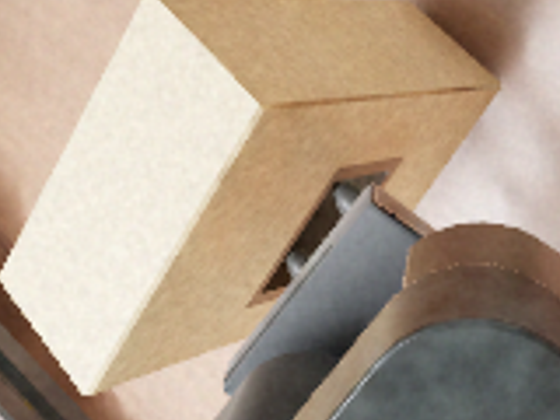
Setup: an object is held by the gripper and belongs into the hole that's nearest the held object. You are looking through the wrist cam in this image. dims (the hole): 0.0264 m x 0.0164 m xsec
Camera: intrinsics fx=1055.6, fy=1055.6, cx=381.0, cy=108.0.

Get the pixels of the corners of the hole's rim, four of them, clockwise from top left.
[335, 180], [391, 169], [317, 276], [259, 294]
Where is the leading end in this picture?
[316, 222]
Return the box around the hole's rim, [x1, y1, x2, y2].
[259, 169, 391, 294]
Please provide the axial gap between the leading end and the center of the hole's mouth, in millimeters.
1.3 mm
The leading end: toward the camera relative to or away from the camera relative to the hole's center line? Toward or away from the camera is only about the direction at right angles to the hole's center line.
Toward
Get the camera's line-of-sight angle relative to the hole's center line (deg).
69 degrees
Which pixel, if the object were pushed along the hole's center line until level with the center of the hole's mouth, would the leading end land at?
[312, 217]
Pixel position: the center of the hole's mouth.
[325, 231]
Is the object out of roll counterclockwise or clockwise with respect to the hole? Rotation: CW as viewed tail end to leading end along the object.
Clockwise
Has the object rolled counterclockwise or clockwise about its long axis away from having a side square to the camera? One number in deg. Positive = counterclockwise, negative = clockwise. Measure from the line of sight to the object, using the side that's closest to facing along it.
+26
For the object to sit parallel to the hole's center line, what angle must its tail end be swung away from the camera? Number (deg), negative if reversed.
+2
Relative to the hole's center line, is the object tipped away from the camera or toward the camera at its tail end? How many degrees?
Toward, 2 degrees
